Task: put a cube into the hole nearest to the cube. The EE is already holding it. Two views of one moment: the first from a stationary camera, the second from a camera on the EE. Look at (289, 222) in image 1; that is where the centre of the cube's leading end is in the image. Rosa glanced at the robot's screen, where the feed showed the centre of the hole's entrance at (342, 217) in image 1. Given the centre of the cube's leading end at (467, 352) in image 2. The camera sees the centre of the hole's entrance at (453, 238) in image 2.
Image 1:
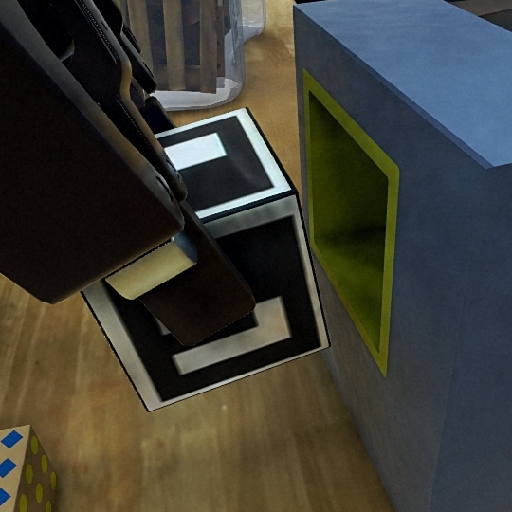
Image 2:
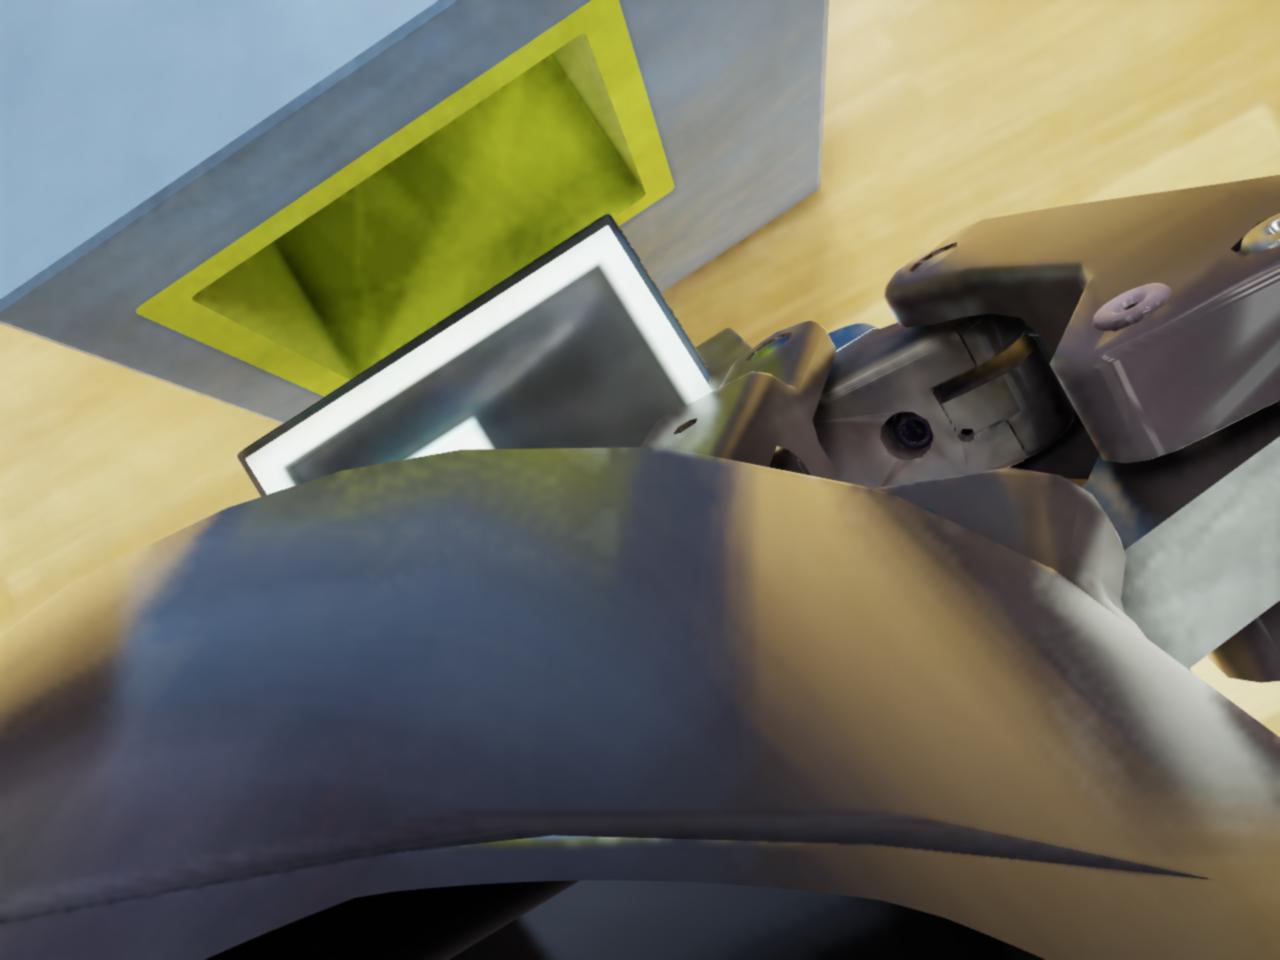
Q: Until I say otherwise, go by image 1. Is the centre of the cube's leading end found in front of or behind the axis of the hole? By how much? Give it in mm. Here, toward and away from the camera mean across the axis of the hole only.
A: Behind, 7.9 mm
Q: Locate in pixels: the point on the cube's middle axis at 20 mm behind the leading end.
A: (226, 243)
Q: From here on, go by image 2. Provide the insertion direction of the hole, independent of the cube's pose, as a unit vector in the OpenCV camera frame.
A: [-0.53, -0.83, 0.16]
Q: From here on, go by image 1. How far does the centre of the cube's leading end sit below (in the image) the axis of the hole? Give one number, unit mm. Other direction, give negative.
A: -1.8
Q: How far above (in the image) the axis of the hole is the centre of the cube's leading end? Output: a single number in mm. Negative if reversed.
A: +1.8
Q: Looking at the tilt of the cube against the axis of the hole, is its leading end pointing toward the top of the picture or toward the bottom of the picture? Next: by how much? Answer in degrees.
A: Up, 6°
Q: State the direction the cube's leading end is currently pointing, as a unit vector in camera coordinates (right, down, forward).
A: [0.94, -0.31, 0.14]
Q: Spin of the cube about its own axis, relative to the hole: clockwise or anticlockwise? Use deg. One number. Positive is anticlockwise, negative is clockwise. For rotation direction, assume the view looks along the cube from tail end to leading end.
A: +1
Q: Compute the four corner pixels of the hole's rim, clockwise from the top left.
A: (308, 88), (388, 178), (379, 354), (314, 241)
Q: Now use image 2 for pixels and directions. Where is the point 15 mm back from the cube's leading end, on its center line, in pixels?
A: (521, 438)
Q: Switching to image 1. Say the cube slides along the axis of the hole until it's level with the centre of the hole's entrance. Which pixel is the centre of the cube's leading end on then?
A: (334, 213)
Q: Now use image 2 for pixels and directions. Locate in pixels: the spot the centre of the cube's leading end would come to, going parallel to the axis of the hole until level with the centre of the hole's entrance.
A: (417, 272)
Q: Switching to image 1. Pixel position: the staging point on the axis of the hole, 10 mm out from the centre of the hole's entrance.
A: (311, 224)
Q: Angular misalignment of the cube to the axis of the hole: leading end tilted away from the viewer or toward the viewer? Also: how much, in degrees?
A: Toward, 5°
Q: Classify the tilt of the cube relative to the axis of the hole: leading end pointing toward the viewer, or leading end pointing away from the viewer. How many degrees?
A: Toward, 5°
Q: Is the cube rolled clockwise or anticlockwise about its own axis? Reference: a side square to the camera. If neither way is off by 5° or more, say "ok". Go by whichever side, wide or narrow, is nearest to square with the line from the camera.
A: Clockwise
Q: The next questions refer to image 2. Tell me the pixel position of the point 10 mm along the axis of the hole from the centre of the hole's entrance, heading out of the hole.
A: (487, 293)
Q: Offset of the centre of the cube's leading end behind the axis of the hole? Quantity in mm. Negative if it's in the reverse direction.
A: +3.9
